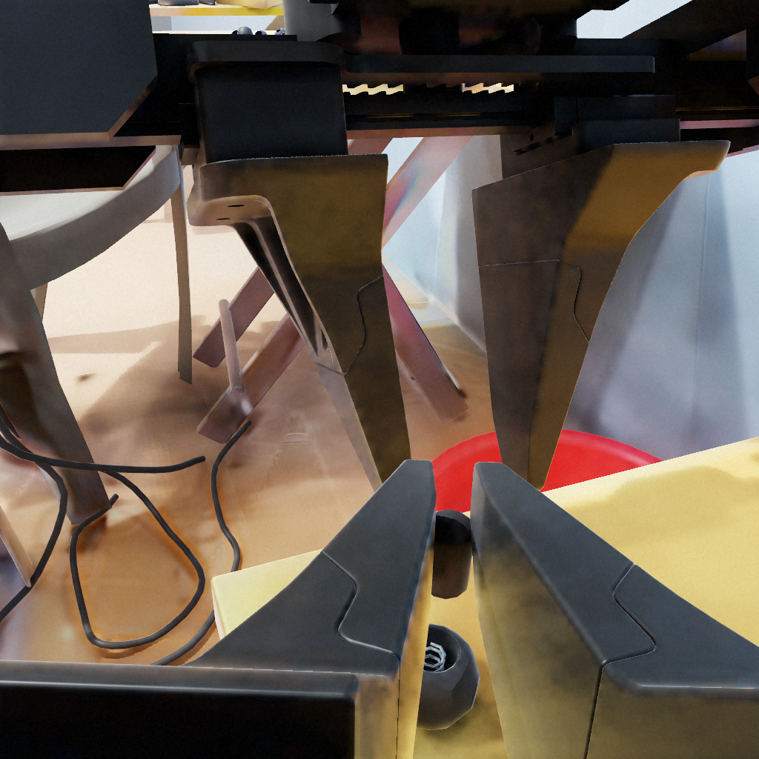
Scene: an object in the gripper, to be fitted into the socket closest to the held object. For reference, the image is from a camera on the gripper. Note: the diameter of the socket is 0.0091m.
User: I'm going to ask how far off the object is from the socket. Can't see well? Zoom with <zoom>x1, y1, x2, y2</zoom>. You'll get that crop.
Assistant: <zoom>280, 459, 580, 759</zoom>
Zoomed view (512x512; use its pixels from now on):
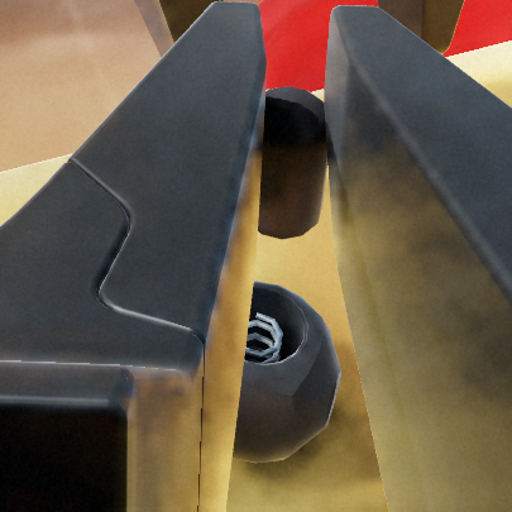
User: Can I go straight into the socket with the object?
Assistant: Not yet. Tilt the object's top 4° farther from the camera, pivoting on its bottom. Move the object 1 mm left and 2 mm farther from the camera. Then push it straight in.
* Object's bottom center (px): x=280, y=208
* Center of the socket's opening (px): x=260, y=324
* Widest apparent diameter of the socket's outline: 88 px
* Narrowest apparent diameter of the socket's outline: 72 px
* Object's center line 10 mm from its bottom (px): x=287, y=134
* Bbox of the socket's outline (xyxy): [216, 288, 303, 362]
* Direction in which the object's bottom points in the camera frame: [-0.01, 0.82, 0.57]
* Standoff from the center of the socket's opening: 20 mm
